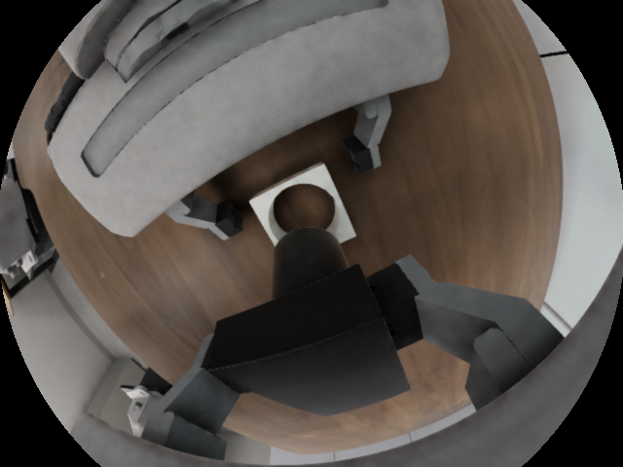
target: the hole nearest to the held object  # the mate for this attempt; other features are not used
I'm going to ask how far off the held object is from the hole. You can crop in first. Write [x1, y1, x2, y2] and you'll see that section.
[150, 120, 450, 420]
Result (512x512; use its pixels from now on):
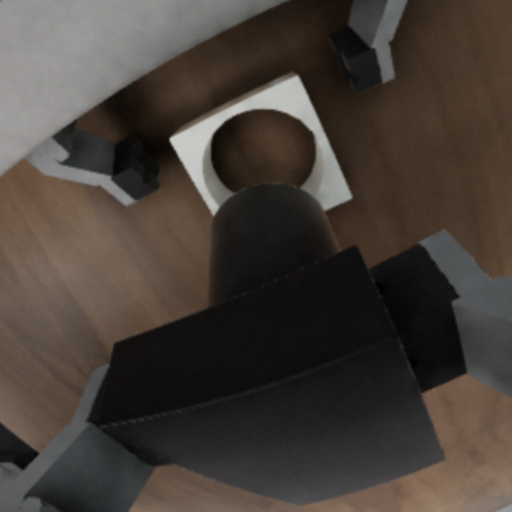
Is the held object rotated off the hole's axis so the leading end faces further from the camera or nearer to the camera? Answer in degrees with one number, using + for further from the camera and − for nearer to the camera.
-8.4
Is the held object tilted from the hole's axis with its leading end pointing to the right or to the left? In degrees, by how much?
4.6° left
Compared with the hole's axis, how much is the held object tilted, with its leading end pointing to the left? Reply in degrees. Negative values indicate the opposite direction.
4.6
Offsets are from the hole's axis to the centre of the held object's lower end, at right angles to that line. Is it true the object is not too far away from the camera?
No
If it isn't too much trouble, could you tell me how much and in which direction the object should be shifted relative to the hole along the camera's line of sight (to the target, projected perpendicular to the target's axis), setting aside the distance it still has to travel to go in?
14 mm toward the camera
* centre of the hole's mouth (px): (263, 169)
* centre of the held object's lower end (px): (269, 233)
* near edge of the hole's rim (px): (262, 108)
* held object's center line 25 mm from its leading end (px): (279, 292)
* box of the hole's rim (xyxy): [202, 108, 323, 223]
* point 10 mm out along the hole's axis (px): (263, 179)
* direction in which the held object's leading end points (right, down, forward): [-0.11, -0.51, 0.85]
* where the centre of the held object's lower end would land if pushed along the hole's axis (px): (268, 207)
